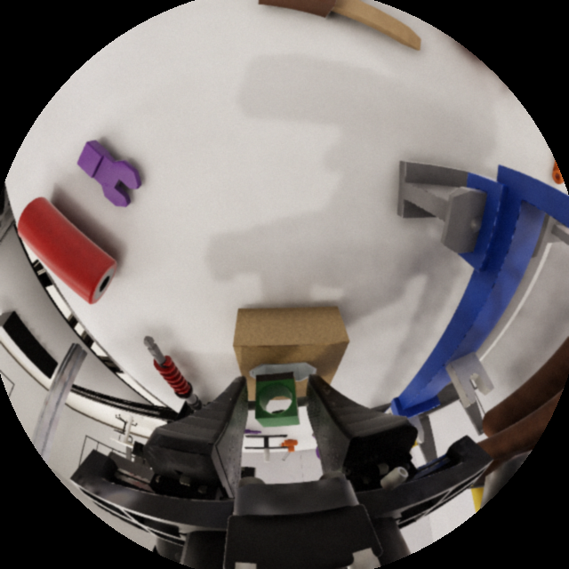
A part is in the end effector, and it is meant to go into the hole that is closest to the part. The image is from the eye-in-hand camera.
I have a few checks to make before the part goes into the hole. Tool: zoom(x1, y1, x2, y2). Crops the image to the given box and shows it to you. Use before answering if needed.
zoom(210, 320, 340, 450)
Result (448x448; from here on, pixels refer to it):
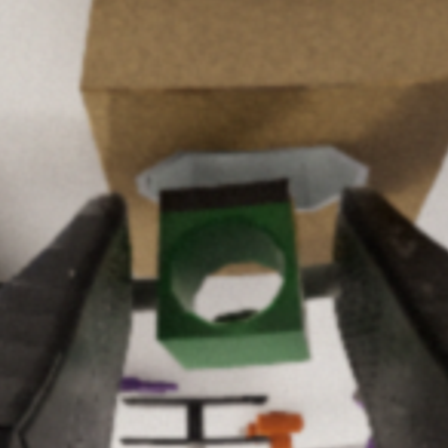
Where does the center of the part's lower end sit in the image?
(232, 208)
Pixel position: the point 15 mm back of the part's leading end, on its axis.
(235, 285)
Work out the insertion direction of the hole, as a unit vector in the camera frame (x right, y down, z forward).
[-0.06, -0.60, 0.80]
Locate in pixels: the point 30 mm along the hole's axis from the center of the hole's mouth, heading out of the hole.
(264, 342)
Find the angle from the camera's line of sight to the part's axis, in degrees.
63.0
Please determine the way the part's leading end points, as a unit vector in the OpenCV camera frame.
[-0.06, -0.59, 0.80]
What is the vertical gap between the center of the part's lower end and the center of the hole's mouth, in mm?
4
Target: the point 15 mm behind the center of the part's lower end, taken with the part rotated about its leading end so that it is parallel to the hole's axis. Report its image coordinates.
(236, 285)
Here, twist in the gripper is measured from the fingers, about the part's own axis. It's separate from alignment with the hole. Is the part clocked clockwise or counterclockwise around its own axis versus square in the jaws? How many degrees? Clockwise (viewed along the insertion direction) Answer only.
9.0° counterclockwise
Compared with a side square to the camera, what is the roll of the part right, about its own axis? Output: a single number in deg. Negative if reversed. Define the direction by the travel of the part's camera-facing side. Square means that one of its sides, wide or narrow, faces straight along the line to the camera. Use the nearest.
-7.7
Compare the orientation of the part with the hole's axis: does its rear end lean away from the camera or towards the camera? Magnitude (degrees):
0.6° towards
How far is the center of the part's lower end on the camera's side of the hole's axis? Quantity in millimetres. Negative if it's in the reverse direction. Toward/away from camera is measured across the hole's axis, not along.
-2
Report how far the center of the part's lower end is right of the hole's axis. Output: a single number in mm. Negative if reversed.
-4
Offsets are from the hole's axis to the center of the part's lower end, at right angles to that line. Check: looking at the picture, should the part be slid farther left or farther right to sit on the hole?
Farther right
